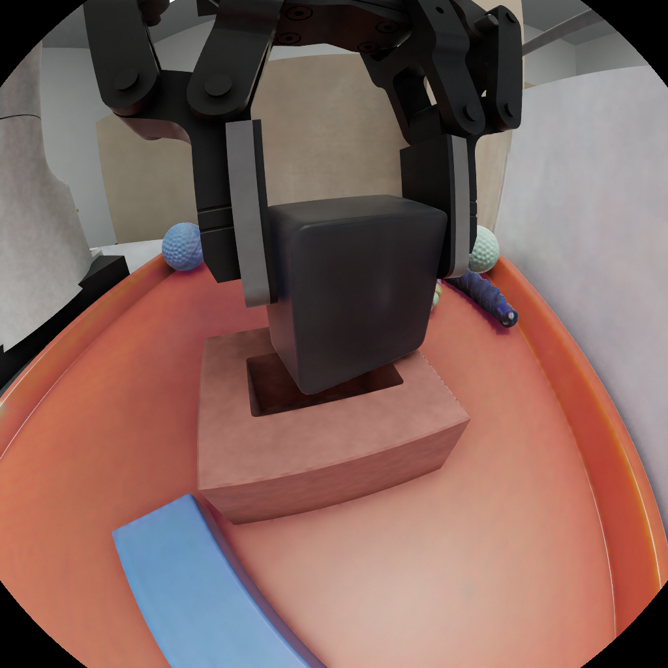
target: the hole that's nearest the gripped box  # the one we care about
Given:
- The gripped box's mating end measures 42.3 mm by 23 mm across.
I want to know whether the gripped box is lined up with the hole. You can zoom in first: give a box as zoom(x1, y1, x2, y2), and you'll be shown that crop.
zoom(200, 110, 580, 490)
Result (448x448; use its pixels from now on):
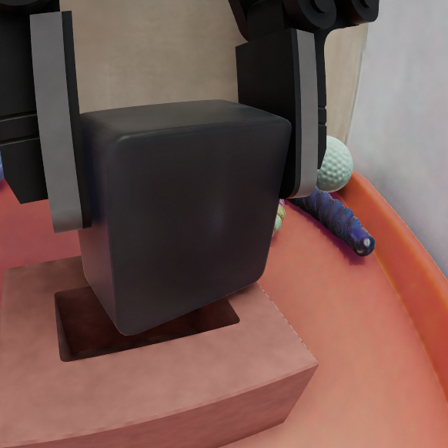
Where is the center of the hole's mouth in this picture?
x=142, y=308
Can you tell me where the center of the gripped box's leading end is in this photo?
x=176, y=282
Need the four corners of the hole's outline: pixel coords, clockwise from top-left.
x=53, y=292, x=204, y=264, x=242, y=322, x=60, y=363
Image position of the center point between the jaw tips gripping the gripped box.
x=183, y=177
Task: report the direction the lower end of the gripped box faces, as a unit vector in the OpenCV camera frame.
[-0.02, 0.79, 0.61]
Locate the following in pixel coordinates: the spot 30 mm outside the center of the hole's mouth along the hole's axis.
x=138, y=196
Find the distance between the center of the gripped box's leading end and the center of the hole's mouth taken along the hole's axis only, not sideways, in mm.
2
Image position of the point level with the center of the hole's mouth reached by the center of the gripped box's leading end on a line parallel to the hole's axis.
x=175, y=289
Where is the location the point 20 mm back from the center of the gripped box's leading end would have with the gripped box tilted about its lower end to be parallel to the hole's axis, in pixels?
x=178, y=213
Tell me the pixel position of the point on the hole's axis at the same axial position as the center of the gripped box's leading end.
x=142, y=300
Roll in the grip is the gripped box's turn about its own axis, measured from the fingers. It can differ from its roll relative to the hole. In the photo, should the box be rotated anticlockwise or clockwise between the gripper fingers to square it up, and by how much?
It should be rotated 11° clockwise between the fingers.
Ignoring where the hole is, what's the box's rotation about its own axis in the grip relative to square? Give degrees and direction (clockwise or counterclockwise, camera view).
11° counterclockwise
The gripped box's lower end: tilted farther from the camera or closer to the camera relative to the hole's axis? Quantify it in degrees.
0 degrees
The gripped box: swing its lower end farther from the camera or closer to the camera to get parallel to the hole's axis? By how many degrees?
0 degrees
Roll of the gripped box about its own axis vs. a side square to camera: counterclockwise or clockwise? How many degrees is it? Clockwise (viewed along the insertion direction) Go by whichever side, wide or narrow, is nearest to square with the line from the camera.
35 degrees counterclockwise
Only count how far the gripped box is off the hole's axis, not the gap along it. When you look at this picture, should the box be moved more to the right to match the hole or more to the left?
left
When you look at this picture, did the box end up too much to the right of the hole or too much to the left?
right
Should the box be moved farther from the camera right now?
No
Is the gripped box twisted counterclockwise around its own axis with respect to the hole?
yes
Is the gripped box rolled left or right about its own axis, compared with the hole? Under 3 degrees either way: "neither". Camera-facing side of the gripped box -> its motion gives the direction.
right
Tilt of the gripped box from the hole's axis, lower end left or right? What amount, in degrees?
1 degree left
